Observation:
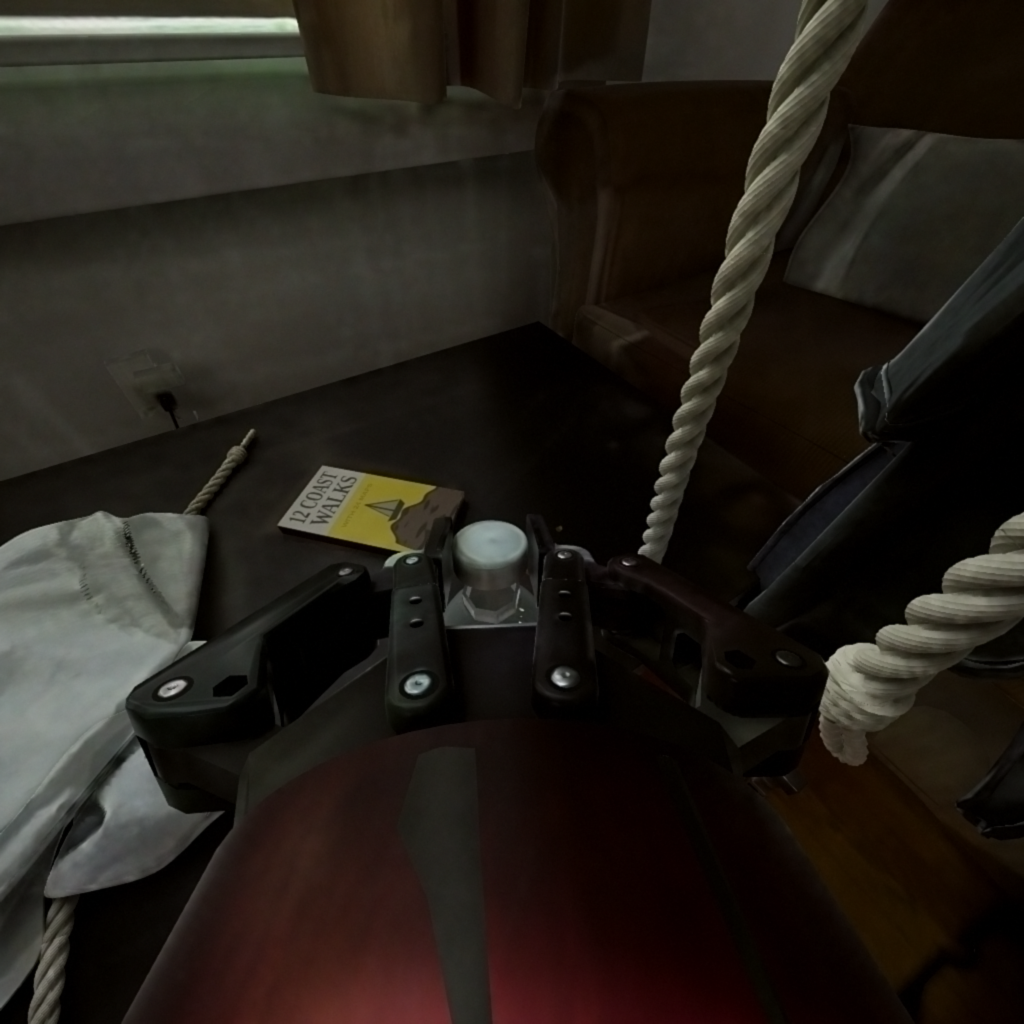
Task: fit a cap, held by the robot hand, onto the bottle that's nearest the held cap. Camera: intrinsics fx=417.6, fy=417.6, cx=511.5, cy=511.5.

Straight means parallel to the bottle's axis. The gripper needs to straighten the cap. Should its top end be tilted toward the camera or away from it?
toward
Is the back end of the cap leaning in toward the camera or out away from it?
away
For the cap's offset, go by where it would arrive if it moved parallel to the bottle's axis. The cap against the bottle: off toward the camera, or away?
away
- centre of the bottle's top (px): (491, 588)
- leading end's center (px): (490, 564)
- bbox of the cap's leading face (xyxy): [453, 541, 527, 590]
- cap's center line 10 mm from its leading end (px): (489, 544)
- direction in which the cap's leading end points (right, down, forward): [0.01, 0.83, 0.56]
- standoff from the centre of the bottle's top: 13 mm
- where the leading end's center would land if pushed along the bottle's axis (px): (491, 581)
